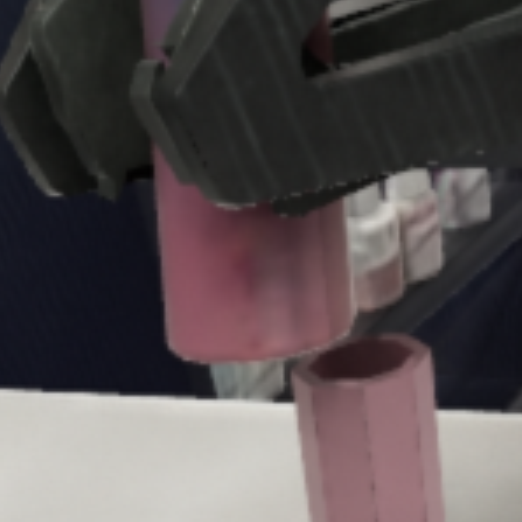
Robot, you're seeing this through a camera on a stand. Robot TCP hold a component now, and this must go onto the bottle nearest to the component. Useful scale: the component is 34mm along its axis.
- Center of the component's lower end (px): [262, 340]
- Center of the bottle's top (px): [359, 360]
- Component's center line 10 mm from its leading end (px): [252, 226]
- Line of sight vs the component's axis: 76 degrees
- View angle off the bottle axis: 68 degrees
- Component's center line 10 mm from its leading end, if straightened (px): [247, 230]
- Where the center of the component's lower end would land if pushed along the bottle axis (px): [269, 398]
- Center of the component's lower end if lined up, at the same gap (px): [353, 302]
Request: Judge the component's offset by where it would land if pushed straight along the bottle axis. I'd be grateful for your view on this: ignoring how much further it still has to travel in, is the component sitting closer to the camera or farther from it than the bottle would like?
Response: closer
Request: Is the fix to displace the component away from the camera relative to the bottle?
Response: Yes
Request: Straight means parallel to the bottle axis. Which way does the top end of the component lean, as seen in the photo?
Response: Right
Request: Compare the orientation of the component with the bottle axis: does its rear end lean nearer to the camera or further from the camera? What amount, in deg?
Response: 7 degrees further
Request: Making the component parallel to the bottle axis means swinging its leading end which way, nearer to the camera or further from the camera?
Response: Further
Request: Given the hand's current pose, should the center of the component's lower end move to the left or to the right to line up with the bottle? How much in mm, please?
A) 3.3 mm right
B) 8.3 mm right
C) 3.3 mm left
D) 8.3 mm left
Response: B
